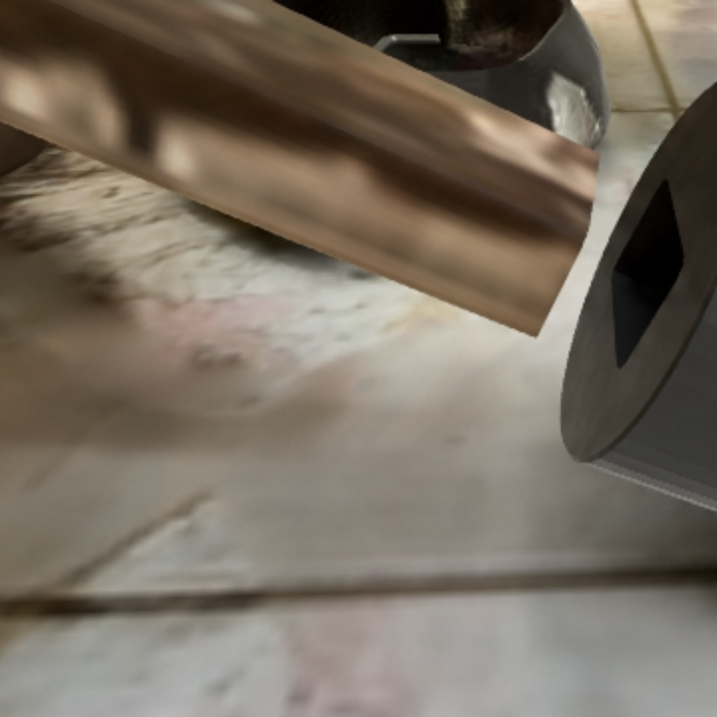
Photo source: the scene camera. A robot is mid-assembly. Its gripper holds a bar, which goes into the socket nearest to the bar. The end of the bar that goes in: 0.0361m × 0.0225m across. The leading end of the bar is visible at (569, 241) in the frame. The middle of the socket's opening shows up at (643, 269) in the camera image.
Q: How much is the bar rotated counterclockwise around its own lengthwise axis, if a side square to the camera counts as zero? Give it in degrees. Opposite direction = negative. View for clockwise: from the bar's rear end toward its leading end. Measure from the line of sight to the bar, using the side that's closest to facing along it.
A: -26.1

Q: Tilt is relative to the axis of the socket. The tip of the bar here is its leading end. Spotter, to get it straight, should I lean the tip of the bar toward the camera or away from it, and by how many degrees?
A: Away from the camera, 3.8°

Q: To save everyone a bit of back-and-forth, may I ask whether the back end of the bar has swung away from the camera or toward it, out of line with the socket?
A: Away

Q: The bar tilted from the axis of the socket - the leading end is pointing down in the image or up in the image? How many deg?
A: down, 0.4 degrees

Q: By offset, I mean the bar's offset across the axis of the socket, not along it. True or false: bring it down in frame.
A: False

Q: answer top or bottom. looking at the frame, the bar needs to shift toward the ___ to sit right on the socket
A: top

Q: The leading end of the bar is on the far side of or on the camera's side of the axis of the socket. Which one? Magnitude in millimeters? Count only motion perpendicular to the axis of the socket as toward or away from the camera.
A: far side, 2 mm

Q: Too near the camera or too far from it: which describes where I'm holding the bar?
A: Too far from it.
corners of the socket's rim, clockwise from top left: (666, 172), (686, 264), (617, 377), (610, 272)
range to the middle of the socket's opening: 14.8 cm
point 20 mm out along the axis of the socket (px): (538, 222)
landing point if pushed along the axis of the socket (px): (638, 271)
